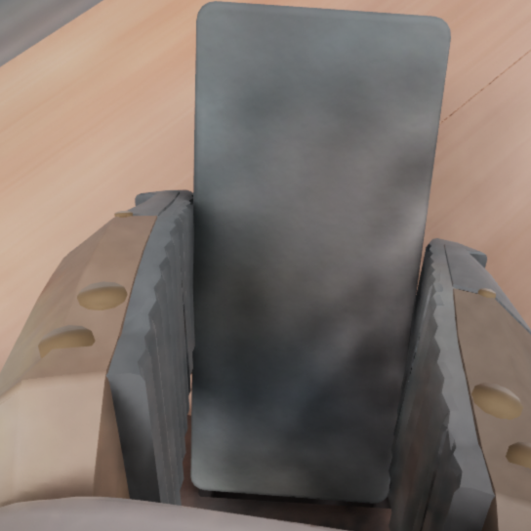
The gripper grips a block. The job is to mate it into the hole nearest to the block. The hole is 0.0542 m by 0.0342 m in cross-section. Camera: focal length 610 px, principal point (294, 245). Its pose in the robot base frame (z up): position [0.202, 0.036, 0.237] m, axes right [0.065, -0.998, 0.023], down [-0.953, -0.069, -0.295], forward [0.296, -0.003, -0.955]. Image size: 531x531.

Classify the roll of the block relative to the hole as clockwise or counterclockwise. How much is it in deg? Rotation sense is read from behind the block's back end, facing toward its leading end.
clockwise, 1.2 deg
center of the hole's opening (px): (298, 465)
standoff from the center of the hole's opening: 2 mm
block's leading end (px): (290, 459)
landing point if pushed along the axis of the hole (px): (290, 466)

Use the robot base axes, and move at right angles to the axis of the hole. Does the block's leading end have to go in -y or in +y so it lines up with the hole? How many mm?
-y, 2 mm

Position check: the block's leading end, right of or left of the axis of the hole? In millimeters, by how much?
left, 2 mm

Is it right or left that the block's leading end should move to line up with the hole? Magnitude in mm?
right, 2 mm

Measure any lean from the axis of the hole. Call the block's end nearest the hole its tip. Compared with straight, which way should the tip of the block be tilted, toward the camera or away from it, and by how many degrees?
Toward the camera, 5.1°

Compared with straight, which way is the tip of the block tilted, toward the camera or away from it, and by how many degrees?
Away from the camera, 5.1°
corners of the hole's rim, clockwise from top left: (214, 429), (381, 440), (398, 509), (196, 496)

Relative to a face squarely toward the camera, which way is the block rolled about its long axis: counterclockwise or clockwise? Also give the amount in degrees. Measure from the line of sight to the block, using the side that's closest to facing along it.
counterclockwise, 0.7 deg
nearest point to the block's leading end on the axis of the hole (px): (298, 459)

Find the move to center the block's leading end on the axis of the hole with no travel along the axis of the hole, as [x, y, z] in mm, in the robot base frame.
[0.3, -2.3, -0.5]

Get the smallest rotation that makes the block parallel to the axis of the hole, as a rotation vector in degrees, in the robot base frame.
[0, 5, 0]
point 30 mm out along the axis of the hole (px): (305, 371)

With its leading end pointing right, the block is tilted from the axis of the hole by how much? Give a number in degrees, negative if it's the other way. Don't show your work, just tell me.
-0.2

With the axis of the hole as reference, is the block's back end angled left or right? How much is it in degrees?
right, 0.2 deg
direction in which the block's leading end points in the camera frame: [-0.07, 0.95, 0.31]

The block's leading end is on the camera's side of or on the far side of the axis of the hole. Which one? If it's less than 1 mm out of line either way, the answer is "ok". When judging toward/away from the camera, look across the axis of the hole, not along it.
ok
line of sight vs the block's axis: 52.5 deg
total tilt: 5.1 deg
